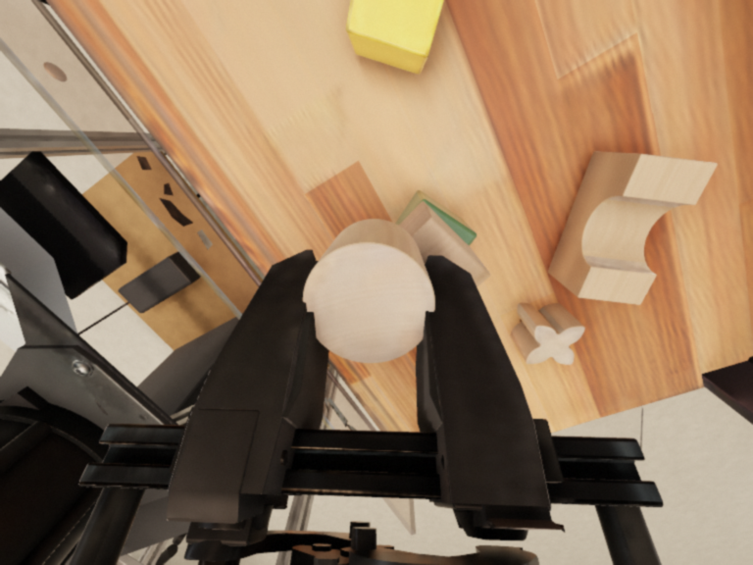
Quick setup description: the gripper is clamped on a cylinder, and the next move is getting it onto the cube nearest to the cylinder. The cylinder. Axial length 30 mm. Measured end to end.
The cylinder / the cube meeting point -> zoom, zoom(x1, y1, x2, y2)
zoom(210, 20, 610, 420)
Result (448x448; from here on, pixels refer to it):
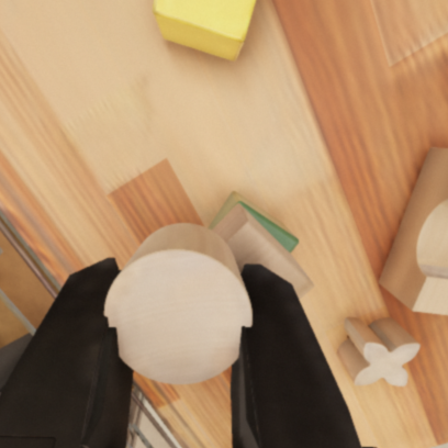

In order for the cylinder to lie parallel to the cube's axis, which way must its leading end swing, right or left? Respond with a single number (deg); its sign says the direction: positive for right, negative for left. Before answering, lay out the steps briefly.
Leading end at (184, 275)
20 mm back along its center line: (180, 302)
If it were straight, that would be at (180, 309)
The difference has a component of 1.3 px right
At about 4.62 px/mm, that's 1.3 / 4.62 = 0.3 mm
Its rear end leans asin(0.3 / 20) = 1° that way, so its leading end points left
=> +1

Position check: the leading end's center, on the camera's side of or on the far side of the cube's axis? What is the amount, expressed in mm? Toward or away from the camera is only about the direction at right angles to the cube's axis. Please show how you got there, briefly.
Leading end at (184, 275), cube at (247, 287)
Gap along the axis ≈ 11.8 mm
Pushed straight on, it lands at (186, 260)
Its miss has a component of 33.6 px towards the camera
Scale that way ≈ 3.05 px/mm
Offset = 33.6 / 3.05 = 11.0 mm
=> camera's side, 11.0 mm

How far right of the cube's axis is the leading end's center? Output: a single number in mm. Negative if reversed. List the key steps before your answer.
Leading end at (184, 275), cube at (247, 287)
Gap along the axis ≈ 11.8 mm
Pushed straight on, it lands at (186, 260)
Its miss has a component of 58.1 px left
Scale that way ≈ 3.3 px/mm
Offset = 58.1 / 3.3 = 17.6 mm
=> -17.6

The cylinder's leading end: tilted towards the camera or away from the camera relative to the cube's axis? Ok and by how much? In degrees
away, 4°

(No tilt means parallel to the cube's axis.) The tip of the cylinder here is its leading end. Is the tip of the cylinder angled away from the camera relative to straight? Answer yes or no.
yes

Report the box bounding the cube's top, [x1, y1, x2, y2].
[180, 219, 316, 344]

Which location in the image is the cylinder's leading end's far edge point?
(191, 322)

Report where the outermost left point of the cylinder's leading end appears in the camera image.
(133, 281)

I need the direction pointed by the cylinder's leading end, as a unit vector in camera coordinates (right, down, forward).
[0.04, -0.35, 0.94]

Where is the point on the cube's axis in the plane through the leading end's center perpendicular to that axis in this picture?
(252, 304)
